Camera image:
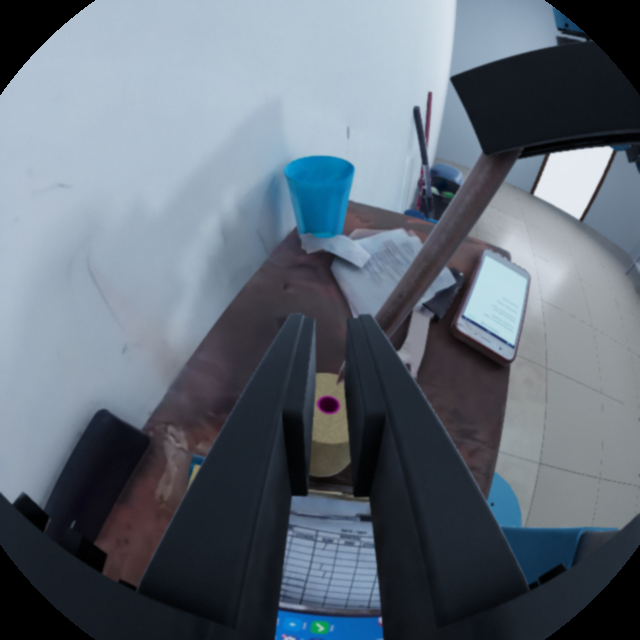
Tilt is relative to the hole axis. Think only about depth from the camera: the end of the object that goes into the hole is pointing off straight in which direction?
Away from the camera
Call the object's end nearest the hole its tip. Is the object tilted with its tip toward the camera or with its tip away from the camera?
It's tilted 6.8° with its tip away from the camera.
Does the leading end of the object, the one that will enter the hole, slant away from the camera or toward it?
away
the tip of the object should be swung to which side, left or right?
right
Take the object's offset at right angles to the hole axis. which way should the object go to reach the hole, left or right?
left
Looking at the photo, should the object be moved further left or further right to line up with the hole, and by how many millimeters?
Further left, 1.6 mm
